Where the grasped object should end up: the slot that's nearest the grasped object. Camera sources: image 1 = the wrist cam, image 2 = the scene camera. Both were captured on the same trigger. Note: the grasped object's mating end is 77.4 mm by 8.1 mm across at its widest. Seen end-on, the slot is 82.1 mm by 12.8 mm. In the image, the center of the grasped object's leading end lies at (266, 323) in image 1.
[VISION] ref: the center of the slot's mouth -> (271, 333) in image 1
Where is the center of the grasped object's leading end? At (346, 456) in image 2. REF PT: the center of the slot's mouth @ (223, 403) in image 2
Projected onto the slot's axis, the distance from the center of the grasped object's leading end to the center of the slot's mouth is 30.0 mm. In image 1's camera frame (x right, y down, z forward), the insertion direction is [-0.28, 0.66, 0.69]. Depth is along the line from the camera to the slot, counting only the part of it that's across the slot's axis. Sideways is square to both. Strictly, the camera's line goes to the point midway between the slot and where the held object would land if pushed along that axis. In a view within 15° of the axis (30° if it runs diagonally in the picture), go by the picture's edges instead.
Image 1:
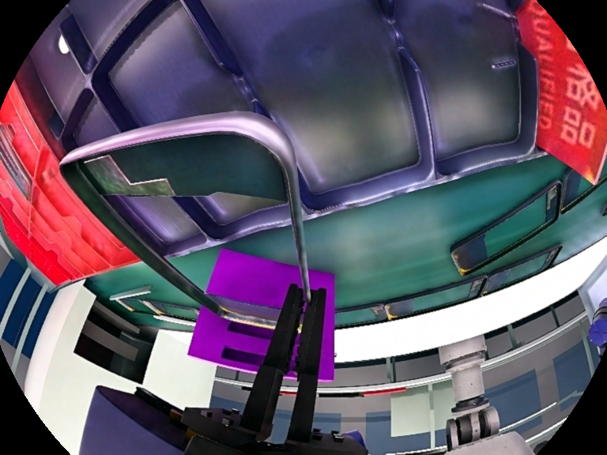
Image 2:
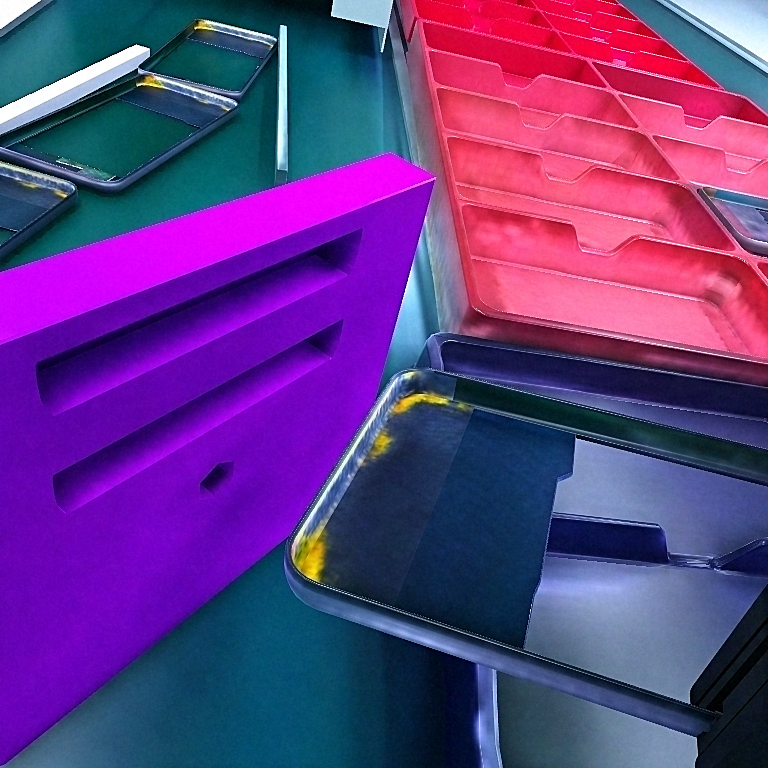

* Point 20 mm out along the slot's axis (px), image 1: (274, 327)
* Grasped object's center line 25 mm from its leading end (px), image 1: (259, 316)
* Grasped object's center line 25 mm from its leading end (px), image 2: (457, 487)
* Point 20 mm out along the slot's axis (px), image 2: (286, 453)
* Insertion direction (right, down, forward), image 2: [-0.77, -0.53, 0.36]
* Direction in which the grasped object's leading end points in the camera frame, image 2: [-0.95, -0.23, 0.22]
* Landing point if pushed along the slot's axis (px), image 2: (250, 384)
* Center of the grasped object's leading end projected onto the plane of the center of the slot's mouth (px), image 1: (262, 333)
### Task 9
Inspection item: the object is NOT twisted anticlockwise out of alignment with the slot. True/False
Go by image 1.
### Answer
True
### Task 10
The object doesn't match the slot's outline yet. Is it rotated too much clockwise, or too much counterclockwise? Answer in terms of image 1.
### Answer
It's rotated too much clockwise.
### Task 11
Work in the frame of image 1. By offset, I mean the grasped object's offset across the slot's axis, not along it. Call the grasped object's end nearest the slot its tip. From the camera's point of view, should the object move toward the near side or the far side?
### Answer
Toward the far side.
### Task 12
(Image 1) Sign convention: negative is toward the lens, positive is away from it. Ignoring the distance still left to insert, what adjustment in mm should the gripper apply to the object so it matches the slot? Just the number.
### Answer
4
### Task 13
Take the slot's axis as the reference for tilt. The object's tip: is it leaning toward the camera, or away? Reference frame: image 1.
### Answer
away
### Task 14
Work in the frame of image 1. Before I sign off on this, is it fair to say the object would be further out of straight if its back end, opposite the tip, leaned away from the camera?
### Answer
No
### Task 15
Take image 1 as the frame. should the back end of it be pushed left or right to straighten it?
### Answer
right
